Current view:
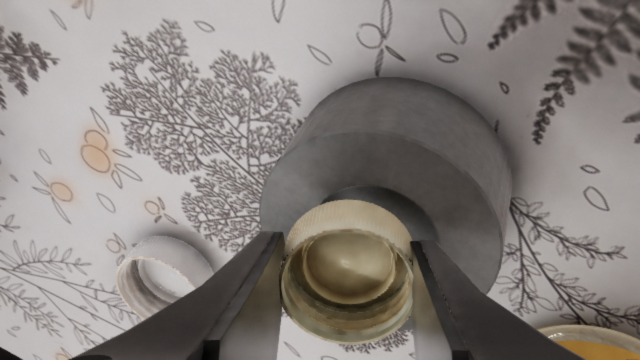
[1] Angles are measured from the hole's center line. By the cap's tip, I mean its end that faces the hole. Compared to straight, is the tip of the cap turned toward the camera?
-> No
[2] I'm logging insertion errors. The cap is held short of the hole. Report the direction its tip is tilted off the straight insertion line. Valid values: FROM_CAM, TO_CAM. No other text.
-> FROM_CAM
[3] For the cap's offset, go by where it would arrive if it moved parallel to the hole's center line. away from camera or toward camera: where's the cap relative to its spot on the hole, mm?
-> toward camera, 4 mm
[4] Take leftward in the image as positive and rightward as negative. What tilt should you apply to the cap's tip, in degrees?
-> -10.8°
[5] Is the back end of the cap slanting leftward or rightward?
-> It slants rightward.
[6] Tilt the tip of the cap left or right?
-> Right
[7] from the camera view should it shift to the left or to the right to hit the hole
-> to the right
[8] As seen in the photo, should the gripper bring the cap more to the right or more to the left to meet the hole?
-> It should bring it more to the right.
